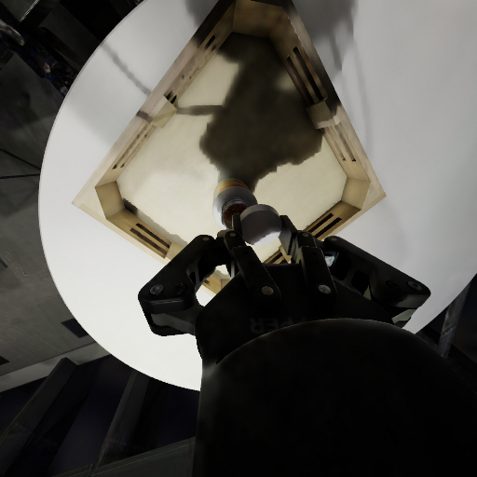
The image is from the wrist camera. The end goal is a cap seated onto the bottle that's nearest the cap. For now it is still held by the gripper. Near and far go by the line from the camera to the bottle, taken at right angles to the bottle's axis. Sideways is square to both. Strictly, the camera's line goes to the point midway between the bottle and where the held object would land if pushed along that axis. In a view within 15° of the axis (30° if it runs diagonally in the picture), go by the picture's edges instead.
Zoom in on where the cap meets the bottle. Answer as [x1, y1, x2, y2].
[190, 160, 290, 260]
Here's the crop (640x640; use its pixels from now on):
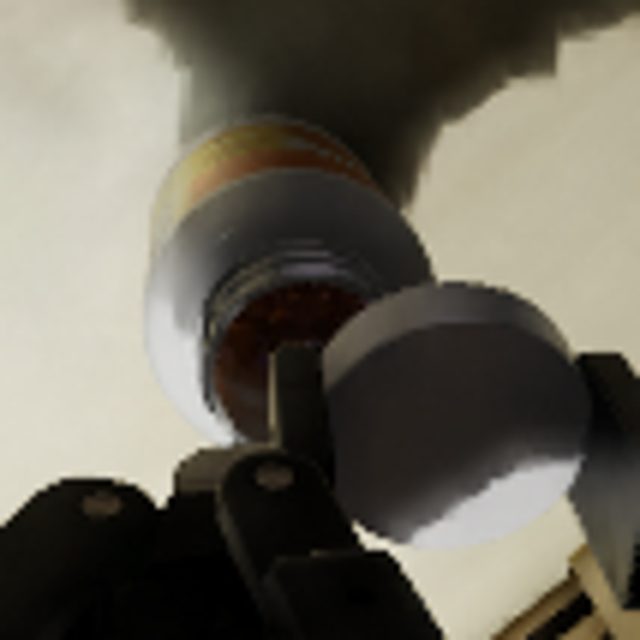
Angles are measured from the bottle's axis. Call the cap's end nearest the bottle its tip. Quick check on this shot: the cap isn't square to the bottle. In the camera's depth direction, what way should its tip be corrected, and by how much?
Away from the camera, 9°
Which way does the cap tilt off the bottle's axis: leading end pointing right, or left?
right
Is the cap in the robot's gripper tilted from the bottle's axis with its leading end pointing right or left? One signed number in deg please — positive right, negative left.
+8
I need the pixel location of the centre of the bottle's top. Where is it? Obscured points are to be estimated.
(308, 374)
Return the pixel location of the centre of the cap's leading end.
(442, 402)
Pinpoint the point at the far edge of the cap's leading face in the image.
(482, 498)
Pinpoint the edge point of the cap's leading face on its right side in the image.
(573, 357)
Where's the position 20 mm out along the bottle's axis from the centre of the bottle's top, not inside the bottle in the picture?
(321, 419)
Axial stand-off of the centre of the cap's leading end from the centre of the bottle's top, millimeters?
Hard to tell at this size: roughly 9 to 29 mm. A closer look would settle it.
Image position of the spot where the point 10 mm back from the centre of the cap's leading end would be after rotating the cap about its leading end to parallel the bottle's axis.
(457, 428)
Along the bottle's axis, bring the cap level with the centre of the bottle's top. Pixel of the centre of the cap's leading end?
(414, 352)
